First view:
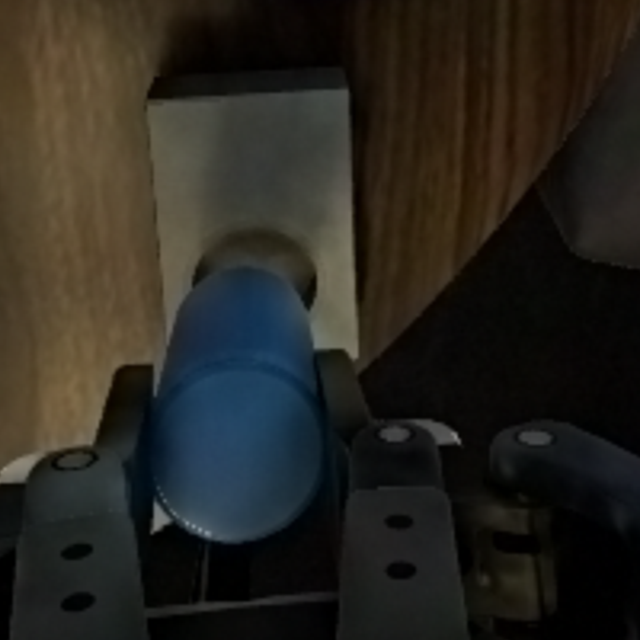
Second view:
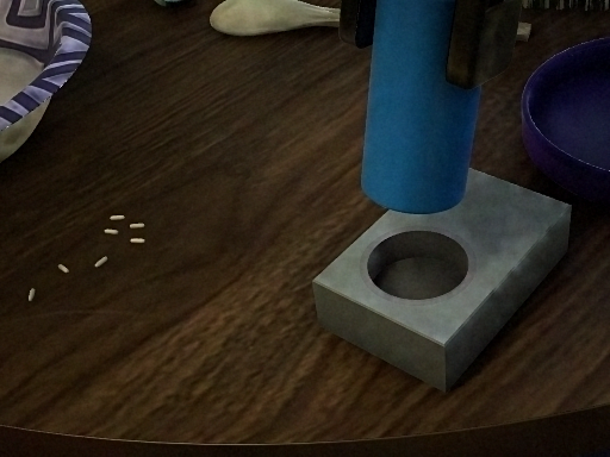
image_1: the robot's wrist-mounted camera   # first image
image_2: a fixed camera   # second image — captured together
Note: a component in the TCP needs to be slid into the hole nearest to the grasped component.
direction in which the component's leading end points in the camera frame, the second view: [-0.04, 0.85, 0.53]
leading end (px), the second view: [412, 189]
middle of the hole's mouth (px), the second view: [417, 263]
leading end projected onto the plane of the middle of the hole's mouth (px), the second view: [415, 255]
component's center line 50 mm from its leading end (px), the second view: [433, 17]
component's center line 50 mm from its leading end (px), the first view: [238, 427]
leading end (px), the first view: [241, 332]
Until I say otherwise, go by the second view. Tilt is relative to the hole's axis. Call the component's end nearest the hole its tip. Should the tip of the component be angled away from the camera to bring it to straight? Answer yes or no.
yes
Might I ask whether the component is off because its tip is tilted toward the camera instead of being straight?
Yes
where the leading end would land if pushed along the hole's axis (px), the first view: [244, 276]
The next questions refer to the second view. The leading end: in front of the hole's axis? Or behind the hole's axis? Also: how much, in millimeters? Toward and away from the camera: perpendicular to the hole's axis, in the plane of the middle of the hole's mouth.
behind, 3 mm
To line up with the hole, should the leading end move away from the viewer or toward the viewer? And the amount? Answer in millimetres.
toward, 3 mm
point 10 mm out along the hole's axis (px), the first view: [254, 306]
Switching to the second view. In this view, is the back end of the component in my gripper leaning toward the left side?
No
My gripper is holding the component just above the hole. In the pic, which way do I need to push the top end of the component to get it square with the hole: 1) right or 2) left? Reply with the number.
2
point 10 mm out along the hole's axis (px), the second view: [416, 238]
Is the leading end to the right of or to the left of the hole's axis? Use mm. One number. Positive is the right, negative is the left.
0
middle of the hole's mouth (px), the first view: [255, 285]
